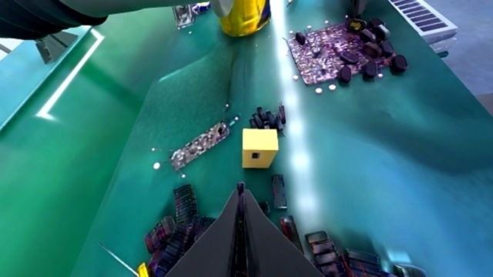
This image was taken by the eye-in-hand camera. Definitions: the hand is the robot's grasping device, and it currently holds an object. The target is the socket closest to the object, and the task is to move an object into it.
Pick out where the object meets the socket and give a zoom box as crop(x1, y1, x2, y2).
crop(190, 140, 320, 270)
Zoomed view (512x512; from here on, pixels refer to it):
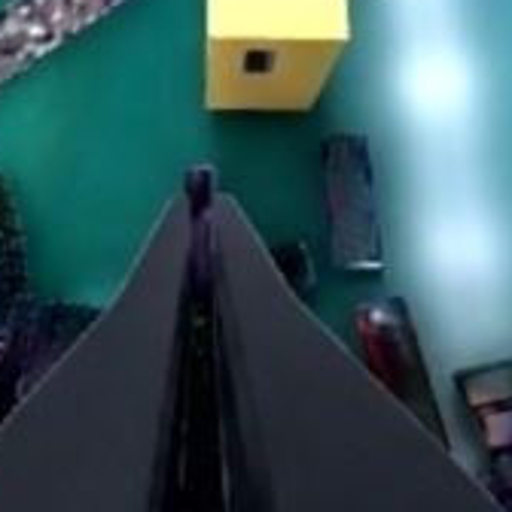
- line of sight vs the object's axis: 84°
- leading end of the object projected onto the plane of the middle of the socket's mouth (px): (202, 59)
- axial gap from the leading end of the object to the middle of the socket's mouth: 2.04 cm
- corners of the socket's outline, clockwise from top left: (246, 50), (277, 50), (270, 72), (242, 71)
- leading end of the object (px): (200, 166)
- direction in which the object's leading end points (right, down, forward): [-0.02, -0.93, 0.37]
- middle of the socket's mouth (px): (259, 61)

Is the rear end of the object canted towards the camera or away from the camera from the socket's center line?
away

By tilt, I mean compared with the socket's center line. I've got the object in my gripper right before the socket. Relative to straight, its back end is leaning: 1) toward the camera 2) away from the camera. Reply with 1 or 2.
2

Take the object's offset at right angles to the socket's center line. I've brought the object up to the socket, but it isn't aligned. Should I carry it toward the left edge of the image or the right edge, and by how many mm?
The right edge, 10.9 mm

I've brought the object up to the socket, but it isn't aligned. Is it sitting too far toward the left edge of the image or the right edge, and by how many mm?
The left edge, 10.9 mm
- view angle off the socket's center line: 68°

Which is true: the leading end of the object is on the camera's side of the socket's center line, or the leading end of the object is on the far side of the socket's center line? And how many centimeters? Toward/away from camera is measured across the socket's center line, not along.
camera's side, 0.13 cm
